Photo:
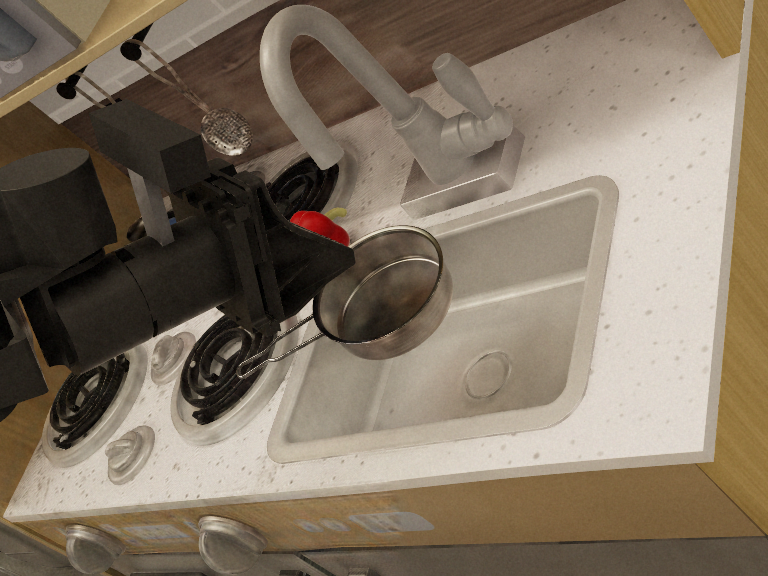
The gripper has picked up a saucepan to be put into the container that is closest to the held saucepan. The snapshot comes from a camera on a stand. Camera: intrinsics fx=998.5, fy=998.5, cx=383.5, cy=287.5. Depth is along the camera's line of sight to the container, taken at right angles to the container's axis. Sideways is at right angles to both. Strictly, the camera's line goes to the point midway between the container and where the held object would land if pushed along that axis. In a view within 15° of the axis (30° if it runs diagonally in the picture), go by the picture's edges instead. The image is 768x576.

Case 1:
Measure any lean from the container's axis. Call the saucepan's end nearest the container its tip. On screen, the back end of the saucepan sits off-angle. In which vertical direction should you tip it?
Down
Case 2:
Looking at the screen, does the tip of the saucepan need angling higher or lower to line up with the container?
Higher
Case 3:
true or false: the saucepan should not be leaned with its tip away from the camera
true
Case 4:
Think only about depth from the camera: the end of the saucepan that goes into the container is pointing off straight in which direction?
Away from the camera
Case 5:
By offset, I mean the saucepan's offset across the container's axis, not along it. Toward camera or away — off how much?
17.4 mm away from the camera.
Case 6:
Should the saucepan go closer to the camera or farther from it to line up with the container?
Closer
